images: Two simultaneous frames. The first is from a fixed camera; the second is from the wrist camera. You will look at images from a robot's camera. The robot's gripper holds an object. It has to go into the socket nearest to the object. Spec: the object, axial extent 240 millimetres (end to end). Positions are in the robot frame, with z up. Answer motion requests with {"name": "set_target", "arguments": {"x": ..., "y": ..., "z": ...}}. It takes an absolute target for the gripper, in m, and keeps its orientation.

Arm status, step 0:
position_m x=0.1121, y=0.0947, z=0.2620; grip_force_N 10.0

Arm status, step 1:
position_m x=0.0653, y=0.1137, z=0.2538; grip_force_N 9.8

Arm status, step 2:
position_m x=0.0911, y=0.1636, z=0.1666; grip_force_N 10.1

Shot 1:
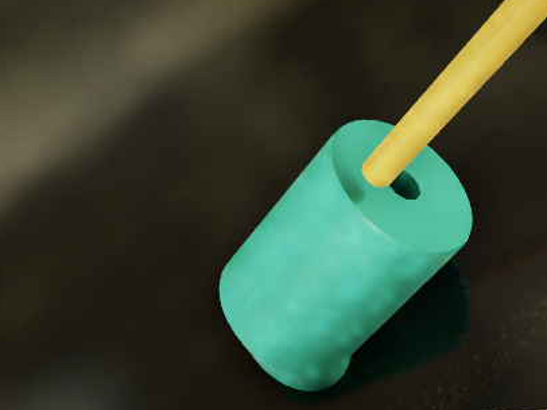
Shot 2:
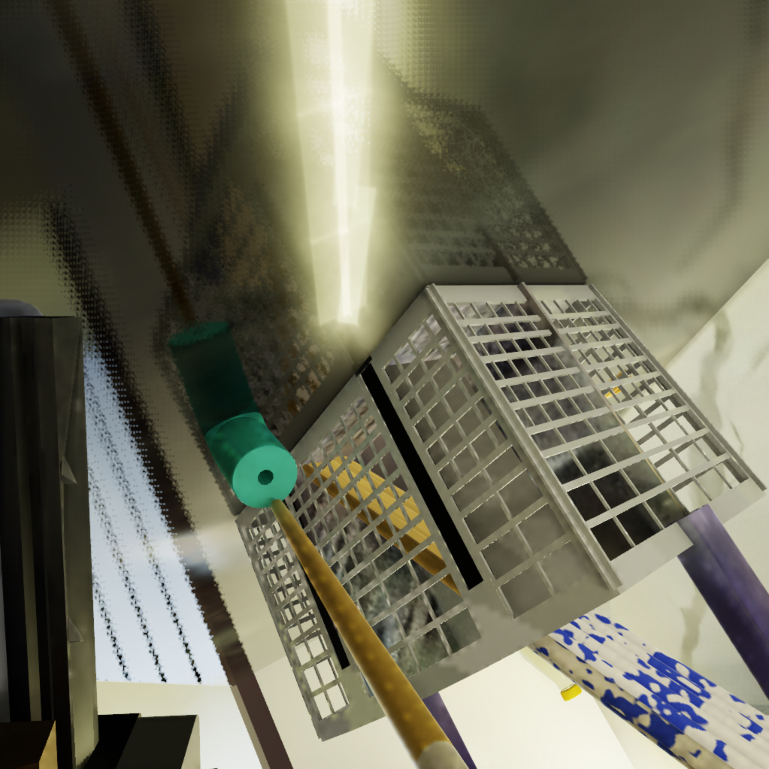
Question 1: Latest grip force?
10.1 N
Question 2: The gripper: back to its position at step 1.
{"name": "set_target", "arguments": {"x": 0.0653, "y": 0.1137, "z": 0.2538}}
